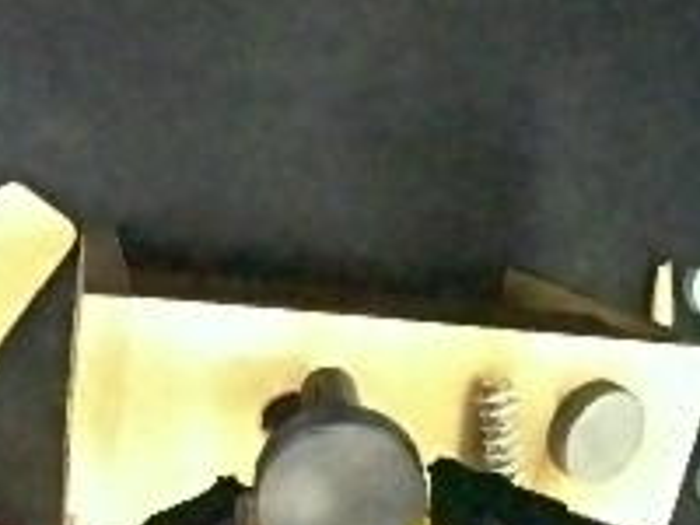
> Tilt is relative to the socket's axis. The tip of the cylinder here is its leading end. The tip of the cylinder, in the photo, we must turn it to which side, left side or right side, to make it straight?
left

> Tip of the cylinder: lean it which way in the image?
Left

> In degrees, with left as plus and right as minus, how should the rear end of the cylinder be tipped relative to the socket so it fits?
-16°

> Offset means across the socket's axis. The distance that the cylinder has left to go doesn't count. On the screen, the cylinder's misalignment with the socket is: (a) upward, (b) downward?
(a) upward

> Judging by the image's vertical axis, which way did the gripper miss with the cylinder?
Up

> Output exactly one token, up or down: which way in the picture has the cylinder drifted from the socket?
up

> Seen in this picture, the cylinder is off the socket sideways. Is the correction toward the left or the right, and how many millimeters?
Toward the left, 6.6 mm

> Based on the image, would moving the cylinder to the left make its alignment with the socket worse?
No
